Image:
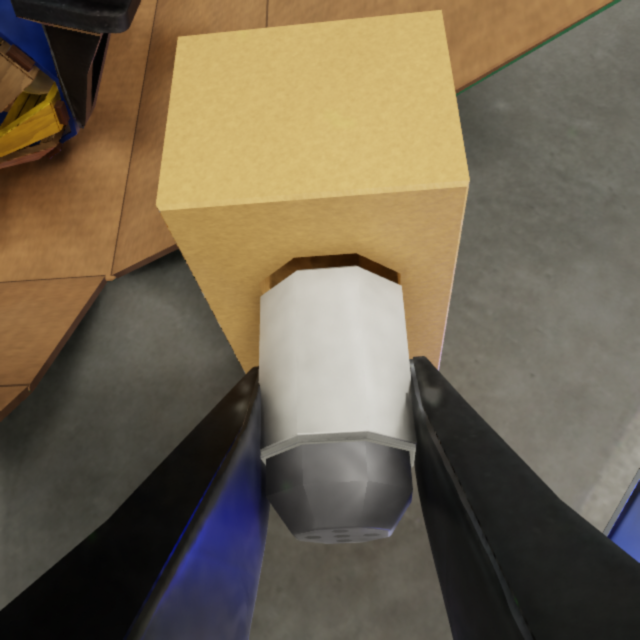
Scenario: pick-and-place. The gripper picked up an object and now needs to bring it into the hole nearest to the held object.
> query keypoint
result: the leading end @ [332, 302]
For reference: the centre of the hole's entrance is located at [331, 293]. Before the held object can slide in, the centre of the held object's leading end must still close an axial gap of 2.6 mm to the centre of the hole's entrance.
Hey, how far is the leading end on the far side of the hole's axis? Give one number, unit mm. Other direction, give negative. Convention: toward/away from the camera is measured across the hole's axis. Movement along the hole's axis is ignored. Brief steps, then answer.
Leading end at [332, 302], hole at [331, 293]
Gap along the axis ≈ 2.6 mm
Pushed straight in, it lands at [332, 288]
Its miss has a component of 4.6 px closer to the camera
Scale that way ≈ 3.03 px/mm
Offset = 4.6 / 3.03 = 1.5 mm
=> -1.5
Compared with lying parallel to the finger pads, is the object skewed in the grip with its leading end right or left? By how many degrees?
0°
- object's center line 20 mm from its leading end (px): [337, 418]
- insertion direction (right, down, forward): [-0.02, -0.88, 0.47]
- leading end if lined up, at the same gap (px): [331, 306]
